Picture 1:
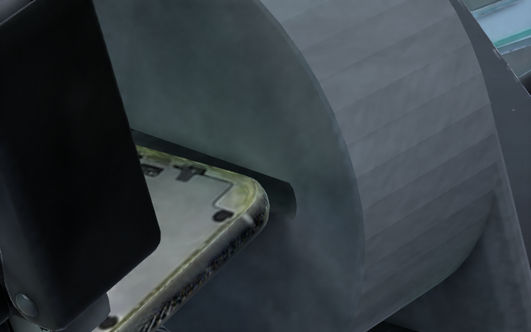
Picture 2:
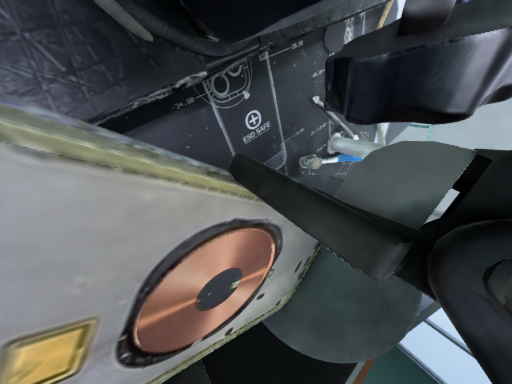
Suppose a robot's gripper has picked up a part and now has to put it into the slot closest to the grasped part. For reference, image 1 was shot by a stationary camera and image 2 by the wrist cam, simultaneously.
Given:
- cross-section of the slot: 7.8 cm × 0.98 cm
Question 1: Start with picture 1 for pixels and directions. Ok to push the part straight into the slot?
Not yet. Swing the part's tail end 12 degrees up in the image, pivoting on its leading end. Shift the part 2 mm down in the image. Then guide it straight in.
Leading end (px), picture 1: (173, 161)
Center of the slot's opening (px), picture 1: (185, 163)
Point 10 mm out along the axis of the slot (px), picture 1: (155, 178)
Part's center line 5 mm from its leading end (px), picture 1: (160, 172)
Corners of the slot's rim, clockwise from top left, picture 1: (86, 113), (294, 184), (298, 221), (92, 146)
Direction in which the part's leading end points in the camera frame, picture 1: [0.61, -0.55, 0.57]
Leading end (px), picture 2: (308, 257)
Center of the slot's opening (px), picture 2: (306, 257)
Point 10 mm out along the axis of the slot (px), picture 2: (302, 260)
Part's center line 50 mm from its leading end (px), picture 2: (262, 270)
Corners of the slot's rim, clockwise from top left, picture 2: (328, 205), (342, 212), (285, 308), (274, 298)
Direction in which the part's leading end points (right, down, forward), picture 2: [0.65, 0.17, 0.74]
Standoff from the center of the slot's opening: 3 mm
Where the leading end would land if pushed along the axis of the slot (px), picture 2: (309, 257)
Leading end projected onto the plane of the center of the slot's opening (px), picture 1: (181, 157)
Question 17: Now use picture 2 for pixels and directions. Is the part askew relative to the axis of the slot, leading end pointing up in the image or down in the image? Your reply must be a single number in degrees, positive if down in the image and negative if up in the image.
2
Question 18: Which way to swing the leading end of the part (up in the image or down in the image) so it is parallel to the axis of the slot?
Up
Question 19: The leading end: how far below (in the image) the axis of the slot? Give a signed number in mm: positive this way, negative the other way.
-1
